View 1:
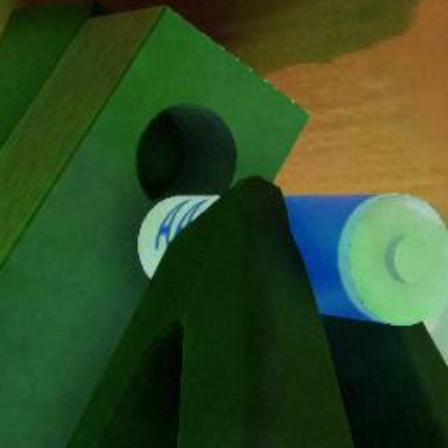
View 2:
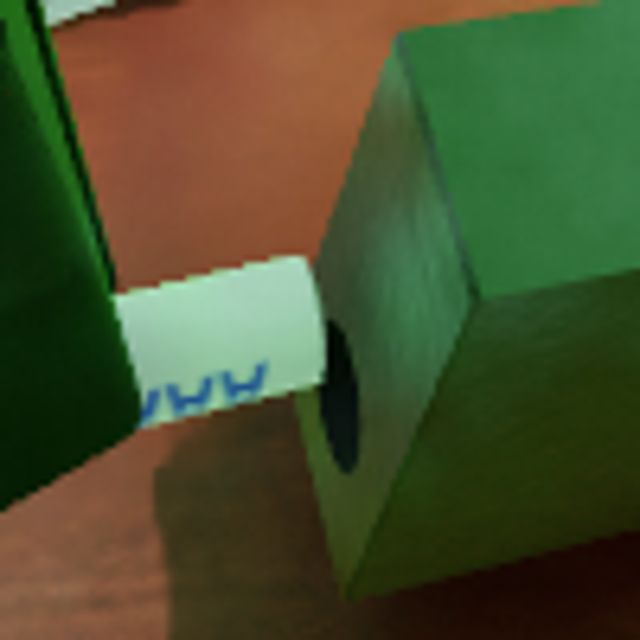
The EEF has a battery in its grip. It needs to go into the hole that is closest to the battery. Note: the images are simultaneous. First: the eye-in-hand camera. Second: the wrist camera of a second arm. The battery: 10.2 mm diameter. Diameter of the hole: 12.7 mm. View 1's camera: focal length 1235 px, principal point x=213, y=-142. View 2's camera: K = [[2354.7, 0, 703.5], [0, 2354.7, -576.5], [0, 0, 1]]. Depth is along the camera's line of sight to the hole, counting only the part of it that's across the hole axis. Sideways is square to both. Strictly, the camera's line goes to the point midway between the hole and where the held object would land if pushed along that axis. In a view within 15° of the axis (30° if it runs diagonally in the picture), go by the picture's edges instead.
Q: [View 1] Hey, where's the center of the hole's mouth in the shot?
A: x=187, y=159

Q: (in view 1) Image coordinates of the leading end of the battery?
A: x=178, y=243

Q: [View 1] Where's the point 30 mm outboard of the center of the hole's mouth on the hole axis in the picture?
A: x=307, y=174

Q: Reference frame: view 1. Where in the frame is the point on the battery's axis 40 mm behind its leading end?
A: x=375, y=257

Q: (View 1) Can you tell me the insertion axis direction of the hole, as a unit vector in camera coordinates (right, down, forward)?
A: [-0.40, 0.17, 0.90]

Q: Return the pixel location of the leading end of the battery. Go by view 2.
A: x=313, y=317

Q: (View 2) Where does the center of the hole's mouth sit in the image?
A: x=337, y=395

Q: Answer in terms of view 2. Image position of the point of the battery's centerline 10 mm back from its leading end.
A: x=194, y=345

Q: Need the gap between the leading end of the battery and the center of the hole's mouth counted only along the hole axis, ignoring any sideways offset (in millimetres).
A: 3 mm

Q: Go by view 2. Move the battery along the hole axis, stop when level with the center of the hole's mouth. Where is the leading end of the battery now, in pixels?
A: x=348, y=310

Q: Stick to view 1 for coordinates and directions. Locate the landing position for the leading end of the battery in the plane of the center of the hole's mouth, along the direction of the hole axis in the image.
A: x=168, y=240

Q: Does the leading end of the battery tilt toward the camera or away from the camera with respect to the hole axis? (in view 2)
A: Toward

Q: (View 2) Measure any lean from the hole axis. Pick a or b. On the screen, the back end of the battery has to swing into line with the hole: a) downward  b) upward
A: b

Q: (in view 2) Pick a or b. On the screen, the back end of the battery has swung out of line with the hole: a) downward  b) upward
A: a

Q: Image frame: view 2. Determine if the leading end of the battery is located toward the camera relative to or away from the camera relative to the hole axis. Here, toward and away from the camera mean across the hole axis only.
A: Toward

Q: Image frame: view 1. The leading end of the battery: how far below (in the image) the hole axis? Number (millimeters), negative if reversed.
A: 9

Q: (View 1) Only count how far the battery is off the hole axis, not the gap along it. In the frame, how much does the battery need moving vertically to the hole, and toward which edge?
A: 9 mm, toward the top edge

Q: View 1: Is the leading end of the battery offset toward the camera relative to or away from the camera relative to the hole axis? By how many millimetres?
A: 0 mm
